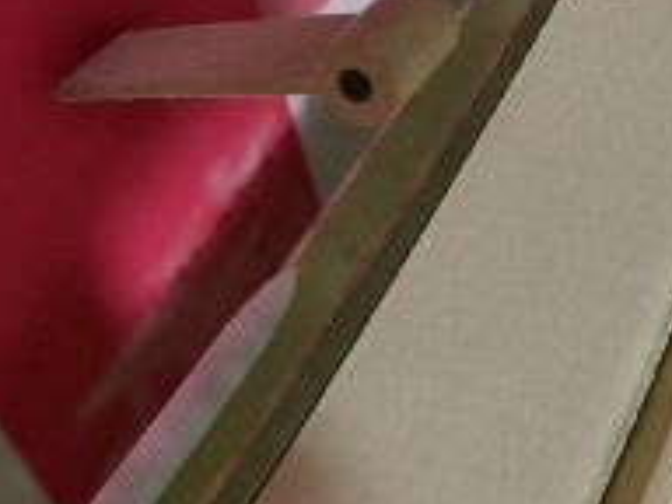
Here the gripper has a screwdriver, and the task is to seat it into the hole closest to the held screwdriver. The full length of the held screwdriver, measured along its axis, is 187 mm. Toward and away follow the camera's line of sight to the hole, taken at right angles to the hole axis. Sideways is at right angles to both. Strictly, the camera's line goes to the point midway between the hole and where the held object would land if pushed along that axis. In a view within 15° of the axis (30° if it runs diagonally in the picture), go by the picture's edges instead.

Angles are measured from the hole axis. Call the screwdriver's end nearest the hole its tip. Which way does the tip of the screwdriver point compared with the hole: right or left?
Left

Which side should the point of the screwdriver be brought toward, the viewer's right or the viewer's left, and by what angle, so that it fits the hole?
The viewer's right, 3°

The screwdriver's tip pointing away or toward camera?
away

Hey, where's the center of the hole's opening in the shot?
(355, 85)

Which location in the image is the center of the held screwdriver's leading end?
(294, 270)

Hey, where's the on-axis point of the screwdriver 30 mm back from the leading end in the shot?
(163, 449)

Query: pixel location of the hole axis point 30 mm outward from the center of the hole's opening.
(232, 213)

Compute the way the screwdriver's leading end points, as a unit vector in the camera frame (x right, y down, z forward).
[0.47, -0.53, 0.70]

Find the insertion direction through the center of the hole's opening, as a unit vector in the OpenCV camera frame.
[0.56, -0.56, 0.61]

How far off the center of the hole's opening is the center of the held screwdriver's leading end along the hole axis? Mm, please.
32.9 mm

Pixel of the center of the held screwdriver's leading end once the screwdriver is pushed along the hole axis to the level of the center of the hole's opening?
(422, 119)

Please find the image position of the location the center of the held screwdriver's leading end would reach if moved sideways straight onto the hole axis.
(219, 228)
